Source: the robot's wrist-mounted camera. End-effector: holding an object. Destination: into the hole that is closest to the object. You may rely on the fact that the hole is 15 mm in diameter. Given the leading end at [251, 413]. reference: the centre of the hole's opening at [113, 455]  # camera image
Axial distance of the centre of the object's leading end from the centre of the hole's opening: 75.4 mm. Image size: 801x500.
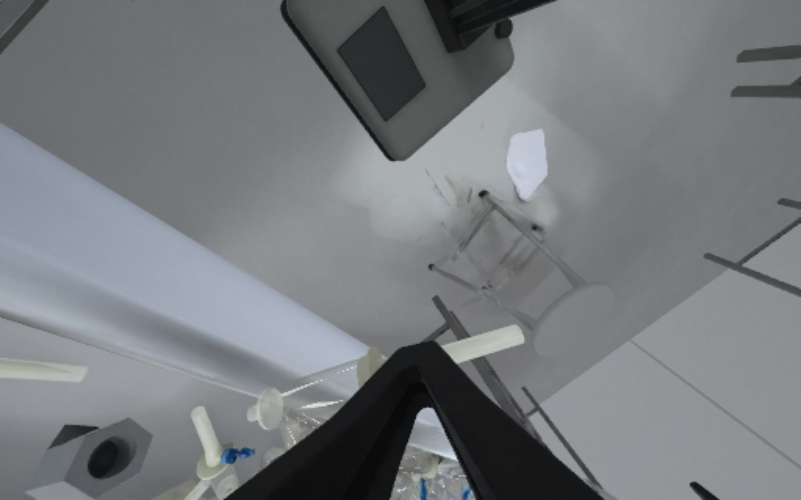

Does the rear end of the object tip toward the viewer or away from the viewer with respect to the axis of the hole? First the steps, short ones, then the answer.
If it were straight, the object would be seen about 37° from end-on
It's seen about 52° from end-on
Its rear end leans 52 - 37 = 15° away from the viewer, so its leading end points toward the viewer
Answer: Away

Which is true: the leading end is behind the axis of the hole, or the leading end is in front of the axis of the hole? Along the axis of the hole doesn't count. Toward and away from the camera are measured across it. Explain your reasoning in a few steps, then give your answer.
Leading end at [251, 413], hole at [113, 455]
Gap along the axis ≈ 75.4 mm
Pushed straight in, it lands at [133, 449]
Its miss has a component of 20.6 px away from the viewer
Scale that way ≈ 3.23 px/mm
Offset = 20.6 / 3.23 = 6.4 mm
Answer: Behind
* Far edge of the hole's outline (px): [136, 448]
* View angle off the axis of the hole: 21°
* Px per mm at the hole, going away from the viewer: 3.4
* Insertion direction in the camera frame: [-0.87, 0.40, 0.30]
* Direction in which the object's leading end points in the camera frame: [-0.94, 0.32, 0.08]
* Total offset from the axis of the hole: 6.4 mm
